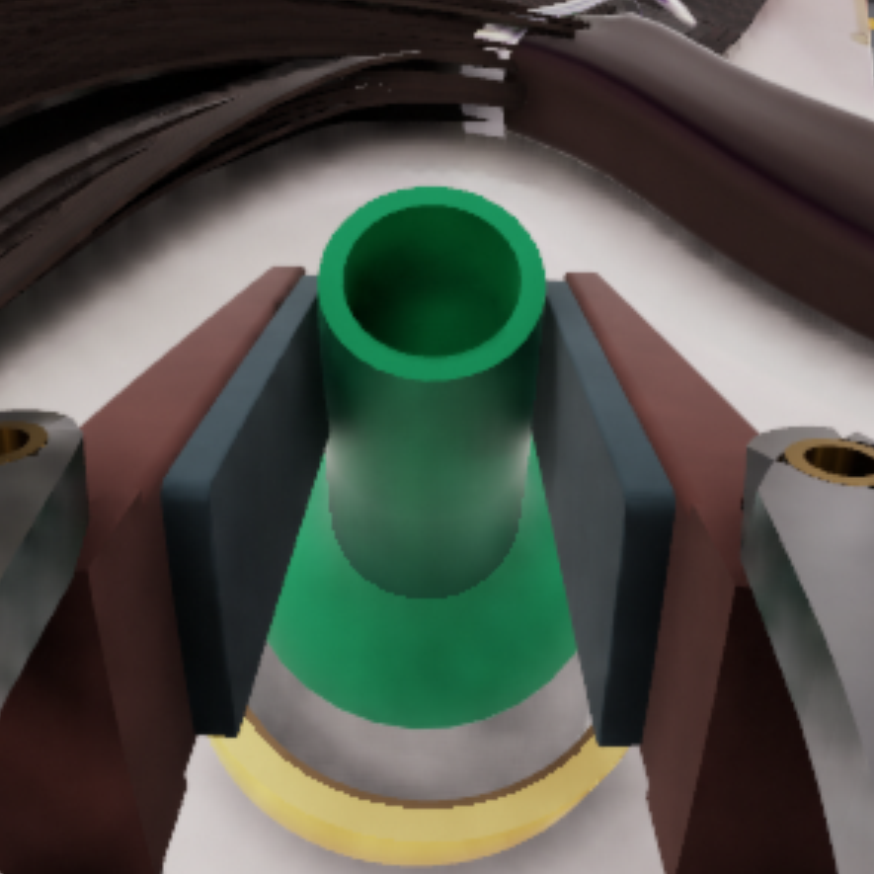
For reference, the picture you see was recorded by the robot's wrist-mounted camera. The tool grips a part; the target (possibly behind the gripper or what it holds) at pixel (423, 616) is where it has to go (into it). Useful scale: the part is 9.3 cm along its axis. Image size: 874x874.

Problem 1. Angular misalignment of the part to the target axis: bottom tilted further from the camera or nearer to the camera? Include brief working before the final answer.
If it were straight, the part would be seen about 33° from end-on
It's seen about 15° from end-on
Its back end leans 33 - 15 = 18° nearer to the camera, so its bottom points further from the camera
=> Further

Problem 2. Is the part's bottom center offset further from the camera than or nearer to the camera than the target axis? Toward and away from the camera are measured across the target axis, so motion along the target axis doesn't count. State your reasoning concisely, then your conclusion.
Bottom at (424, 546), target at (423, 616)
Gap along the axis ≈ 15.9 mm
Pushed straight in, it lands at (422, 588)
Its miss has a component of 28.0 px further from the camera
Scale that way ≈ 4.31 px/mm
Offset = 28.0 / 4.31 = 6.5 mm
=> Further
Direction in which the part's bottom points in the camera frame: [-0.07, 0.41, 0.91]
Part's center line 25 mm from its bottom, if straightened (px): (429, 466)
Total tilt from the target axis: 17 degrees
